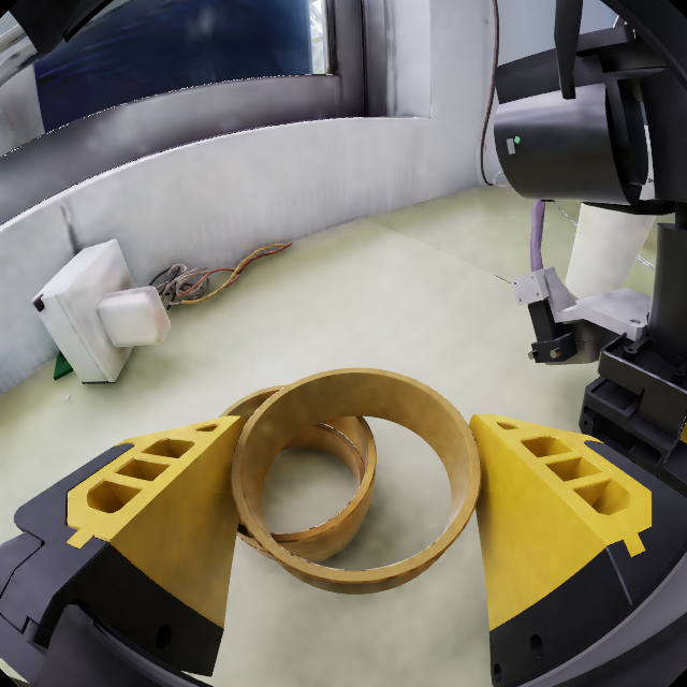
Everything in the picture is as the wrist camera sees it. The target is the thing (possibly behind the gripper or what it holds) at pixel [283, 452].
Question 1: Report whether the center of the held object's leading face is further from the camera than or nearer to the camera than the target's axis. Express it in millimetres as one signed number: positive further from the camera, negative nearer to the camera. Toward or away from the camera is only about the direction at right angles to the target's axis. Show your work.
Leading end at (356, 491), target at (283, 452)
Gap along the axis ≈ 4.5 mm
Pushed straight on, it lands at (356, 495)
Its miss has a component of 59.2 px nearer to the camera
Scale that way ≈ 2.52 px/mm
Offset = 59.2 / 2.52 = 23.5 mm
Final answer: -23.5
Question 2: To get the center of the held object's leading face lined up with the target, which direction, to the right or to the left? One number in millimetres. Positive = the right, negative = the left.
-21.2
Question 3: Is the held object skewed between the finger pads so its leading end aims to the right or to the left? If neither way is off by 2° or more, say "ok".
ok
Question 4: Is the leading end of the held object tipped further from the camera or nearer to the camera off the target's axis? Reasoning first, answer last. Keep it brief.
If it were straight, the held object would be seen about 22° from end-on
It's seen about 25° from end-on
Its upper end leans 25 - 22 = 3° further from the camera, so its leading end points nearer to the camera
Final answer: Nearer
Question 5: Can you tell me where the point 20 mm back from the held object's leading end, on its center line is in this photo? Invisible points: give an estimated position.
(355, 461)
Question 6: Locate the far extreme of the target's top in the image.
(271, 384)
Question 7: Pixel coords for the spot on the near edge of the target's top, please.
(301, 541)
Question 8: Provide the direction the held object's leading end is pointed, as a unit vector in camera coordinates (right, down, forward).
[0.04, 0.77, 0.64]
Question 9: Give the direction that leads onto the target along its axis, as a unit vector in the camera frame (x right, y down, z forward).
[0.04, 0.74, 0.67]
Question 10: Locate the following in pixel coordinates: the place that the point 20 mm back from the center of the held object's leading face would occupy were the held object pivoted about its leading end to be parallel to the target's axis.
(355, 464)
